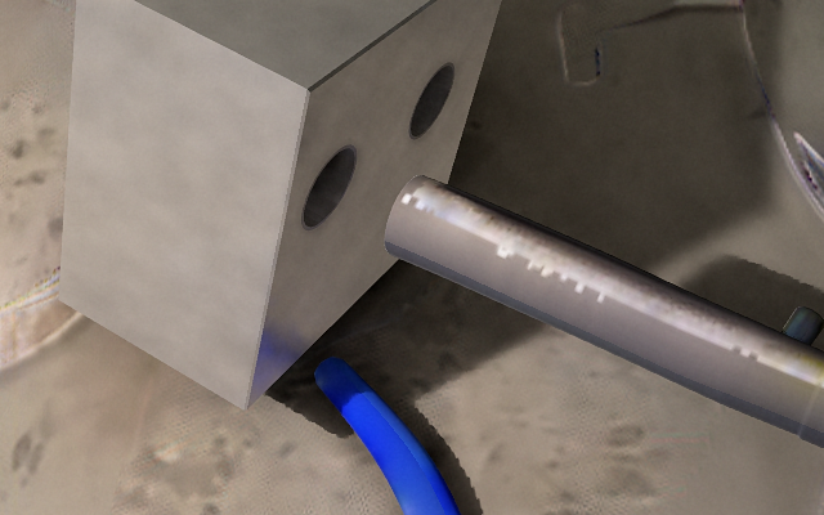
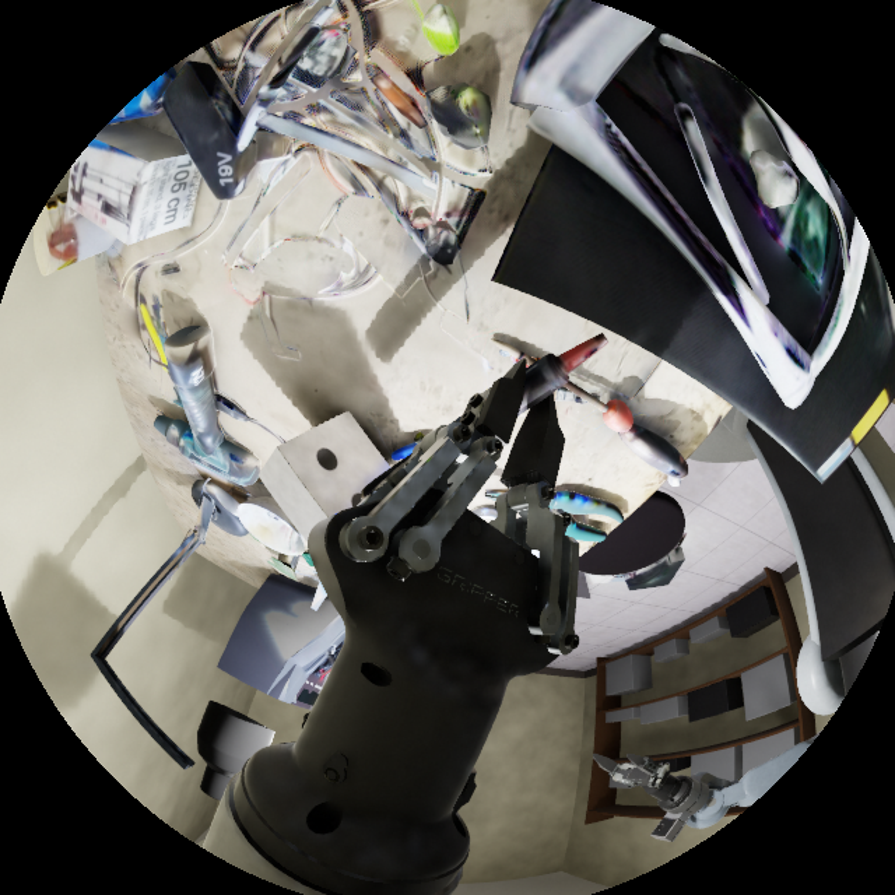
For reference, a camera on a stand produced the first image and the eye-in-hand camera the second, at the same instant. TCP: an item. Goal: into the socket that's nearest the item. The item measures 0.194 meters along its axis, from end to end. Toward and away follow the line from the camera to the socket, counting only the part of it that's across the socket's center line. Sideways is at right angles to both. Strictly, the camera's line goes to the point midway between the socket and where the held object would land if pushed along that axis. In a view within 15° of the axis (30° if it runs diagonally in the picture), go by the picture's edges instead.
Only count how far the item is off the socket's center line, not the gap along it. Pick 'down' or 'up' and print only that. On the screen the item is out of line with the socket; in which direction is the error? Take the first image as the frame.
up
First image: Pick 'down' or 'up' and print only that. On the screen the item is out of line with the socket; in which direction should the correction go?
down
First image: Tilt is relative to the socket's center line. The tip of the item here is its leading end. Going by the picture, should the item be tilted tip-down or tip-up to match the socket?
tip-up
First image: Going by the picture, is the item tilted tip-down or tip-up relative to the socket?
tip-down
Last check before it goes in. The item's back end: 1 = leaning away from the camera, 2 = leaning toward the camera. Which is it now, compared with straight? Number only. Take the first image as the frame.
2
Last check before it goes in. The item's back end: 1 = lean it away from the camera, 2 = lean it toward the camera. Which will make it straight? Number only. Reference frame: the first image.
1
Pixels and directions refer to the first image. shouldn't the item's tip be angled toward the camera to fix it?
yes
